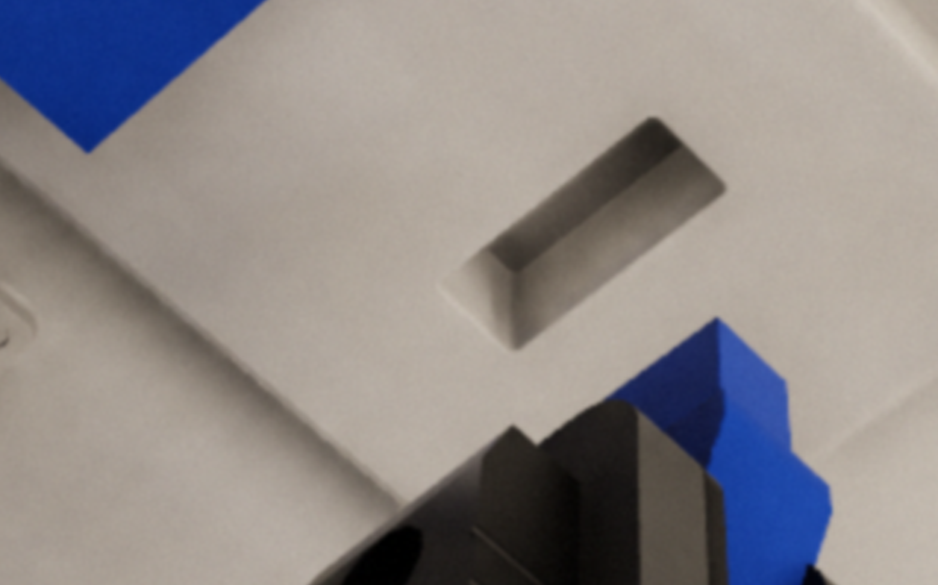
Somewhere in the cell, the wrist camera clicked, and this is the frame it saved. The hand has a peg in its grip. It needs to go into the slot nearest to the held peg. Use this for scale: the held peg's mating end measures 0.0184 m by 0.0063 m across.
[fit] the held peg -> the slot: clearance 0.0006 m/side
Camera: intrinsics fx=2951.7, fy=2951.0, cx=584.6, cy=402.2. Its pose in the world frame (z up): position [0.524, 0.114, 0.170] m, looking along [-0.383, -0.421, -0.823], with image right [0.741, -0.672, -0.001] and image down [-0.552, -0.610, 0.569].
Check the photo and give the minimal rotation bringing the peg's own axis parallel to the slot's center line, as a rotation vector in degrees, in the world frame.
[0, 1, 0]

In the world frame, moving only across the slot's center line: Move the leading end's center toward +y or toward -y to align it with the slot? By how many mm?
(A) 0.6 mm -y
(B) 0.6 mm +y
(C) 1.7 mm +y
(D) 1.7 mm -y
B

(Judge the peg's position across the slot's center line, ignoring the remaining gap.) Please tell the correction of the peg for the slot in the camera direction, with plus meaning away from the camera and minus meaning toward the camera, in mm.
+2.0 mm

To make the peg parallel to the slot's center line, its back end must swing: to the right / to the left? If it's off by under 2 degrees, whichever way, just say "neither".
neither

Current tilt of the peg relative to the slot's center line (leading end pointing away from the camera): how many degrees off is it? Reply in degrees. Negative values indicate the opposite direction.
-1
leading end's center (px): [634, 435]
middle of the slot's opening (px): [581, 237]
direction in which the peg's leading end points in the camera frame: [0.01, -0.58, 0.81]
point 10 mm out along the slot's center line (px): [580, 319]
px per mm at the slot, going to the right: 15.0
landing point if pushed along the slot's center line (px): [629, 211]
